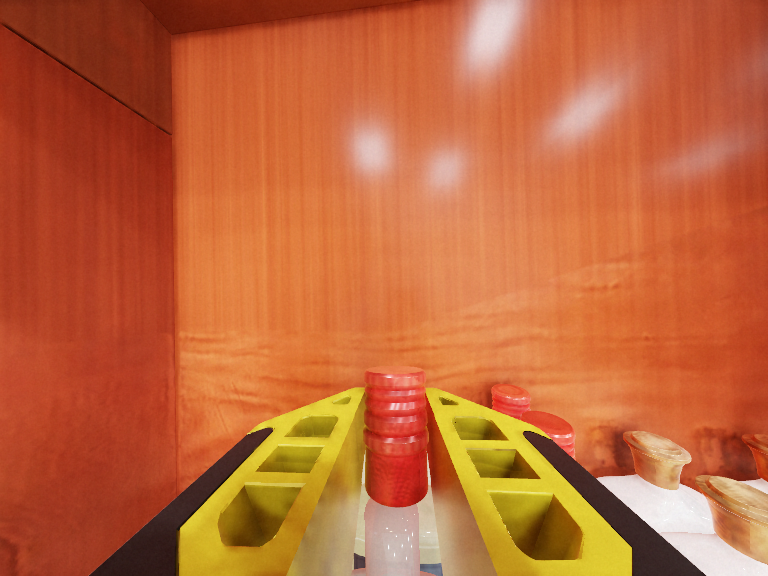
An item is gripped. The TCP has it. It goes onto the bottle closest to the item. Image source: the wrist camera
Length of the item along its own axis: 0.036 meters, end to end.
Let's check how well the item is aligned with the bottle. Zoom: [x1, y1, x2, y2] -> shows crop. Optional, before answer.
[270, 276, 570, 576]
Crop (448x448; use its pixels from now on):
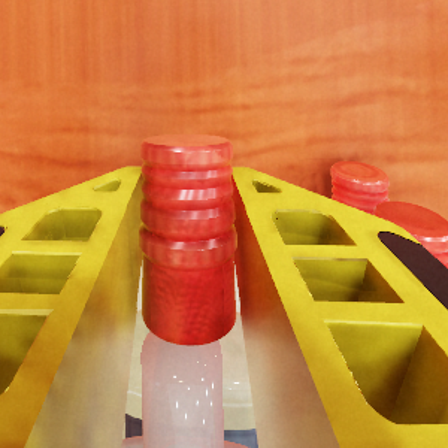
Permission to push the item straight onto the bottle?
No. Swing the item's tail end 12° toward the viewer, pivoting on its leading end. Shift the item 2 mm to the left and 3 mm away from the viewer. Then guide it straight on.
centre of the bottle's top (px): x=181, y=351
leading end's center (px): x=188, y=313
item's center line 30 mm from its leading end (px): x=186, y=168
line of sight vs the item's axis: 61°
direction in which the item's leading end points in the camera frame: [0.01, 0.98, -0.21]
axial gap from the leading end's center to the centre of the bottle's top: 11 mm
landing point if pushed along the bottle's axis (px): x=190, y=363
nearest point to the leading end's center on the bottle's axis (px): x=180, y=303
